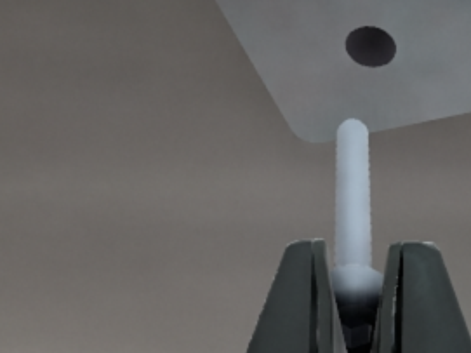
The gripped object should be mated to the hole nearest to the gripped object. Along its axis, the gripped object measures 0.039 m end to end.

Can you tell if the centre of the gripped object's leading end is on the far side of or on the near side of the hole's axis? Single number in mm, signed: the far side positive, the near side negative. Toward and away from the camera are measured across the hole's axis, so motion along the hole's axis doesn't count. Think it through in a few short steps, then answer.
Leading end at (352, 130), hole at (370, 47)
Gap along the axis ≈ 12.3 mm
Pushed straight in, it lands at (367, 60)
Its miss has a component of 13.6 px to the far side
Scale that way ≈ 6.69 px/mm
Offset = 13.6 / 6.69 = 2.0 mm
Answer: 2.0

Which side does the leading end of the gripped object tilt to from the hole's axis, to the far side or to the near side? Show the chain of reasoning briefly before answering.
If it were straight, the gripped object would be seen about 43° from end-on
It's seen about 25° from end-on
Its back end leans 43 - 25 = 18° to the near side, so its leading end points to the far side
Answer: Far side
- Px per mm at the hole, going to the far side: 6.8
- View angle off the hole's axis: 39°
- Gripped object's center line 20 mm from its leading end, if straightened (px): (323, 264)
